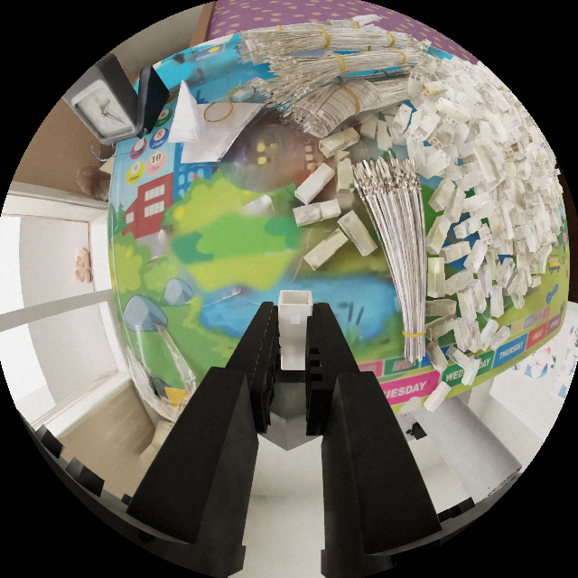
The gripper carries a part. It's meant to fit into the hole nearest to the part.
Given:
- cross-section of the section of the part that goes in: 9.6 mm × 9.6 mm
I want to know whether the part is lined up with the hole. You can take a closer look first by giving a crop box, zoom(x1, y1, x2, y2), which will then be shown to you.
zoom(230, 290, 370, 430)
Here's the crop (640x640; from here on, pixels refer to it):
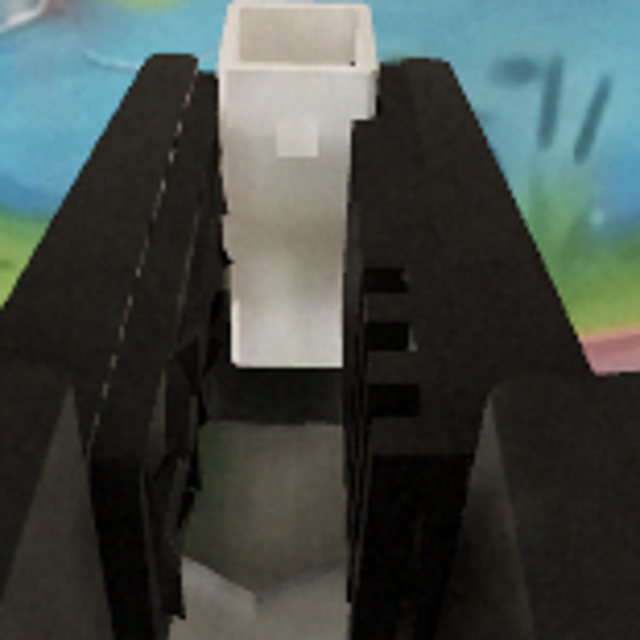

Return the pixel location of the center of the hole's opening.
(272, 371)

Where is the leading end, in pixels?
(291, 326)

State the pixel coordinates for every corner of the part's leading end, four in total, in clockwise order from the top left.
(239, 288), (345, 290), (349, 367), (232, 365)

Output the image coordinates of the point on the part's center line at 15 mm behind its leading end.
(295, 174)

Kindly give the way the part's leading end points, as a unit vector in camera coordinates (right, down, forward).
[0.00, 0.91, 0.42]

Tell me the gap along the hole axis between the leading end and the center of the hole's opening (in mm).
5

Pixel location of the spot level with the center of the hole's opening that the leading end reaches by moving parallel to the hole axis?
(291, 374)

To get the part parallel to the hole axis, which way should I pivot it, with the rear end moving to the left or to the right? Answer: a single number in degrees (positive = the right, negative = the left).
-0.9

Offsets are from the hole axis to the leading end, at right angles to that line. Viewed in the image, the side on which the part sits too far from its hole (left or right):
Right

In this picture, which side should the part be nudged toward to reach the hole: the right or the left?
It should be nudged toward the left.

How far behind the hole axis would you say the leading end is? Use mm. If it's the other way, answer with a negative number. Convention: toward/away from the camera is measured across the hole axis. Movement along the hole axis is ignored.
0

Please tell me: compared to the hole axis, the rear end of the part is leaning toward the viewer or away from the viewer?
toward

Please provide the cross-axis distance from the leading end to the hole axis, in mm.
2
